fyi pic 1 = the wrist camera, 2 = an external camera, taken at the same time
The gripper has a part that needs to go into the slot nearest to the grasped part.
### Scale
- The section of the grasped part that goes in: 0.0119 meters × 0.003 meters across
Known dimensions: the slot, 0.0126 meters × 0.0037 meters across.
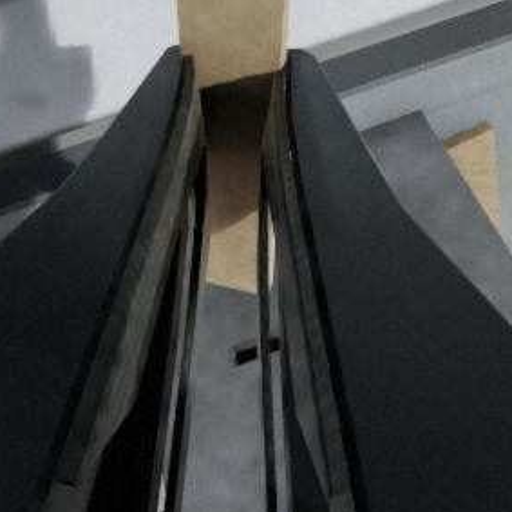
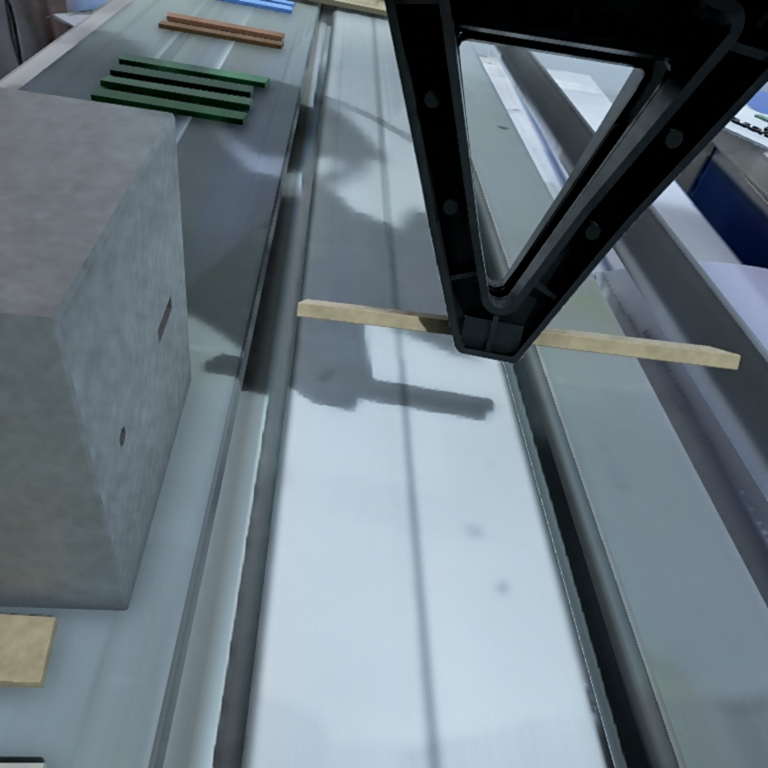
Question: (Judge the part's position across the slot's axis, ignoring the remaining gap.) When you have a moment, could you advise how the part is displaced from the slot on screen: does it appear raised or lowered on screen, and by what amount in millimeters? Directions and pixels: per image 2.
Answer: Raised, 6 mm
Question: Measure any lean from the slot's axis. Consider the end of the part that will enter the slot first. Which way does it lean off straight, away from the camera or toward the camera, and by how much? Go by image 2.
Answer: Away from the camera, 13°
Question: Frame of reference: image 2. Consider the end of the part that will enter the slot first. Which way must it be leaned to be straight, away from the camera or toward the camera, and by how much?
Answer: Toward the camera, 13°
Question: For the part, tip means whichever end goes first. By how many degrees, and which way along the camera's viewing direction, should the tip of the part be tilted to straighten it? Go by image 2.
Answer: 13° toward the camera
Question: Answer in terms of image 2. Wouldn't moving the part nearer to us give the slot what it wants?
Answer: No
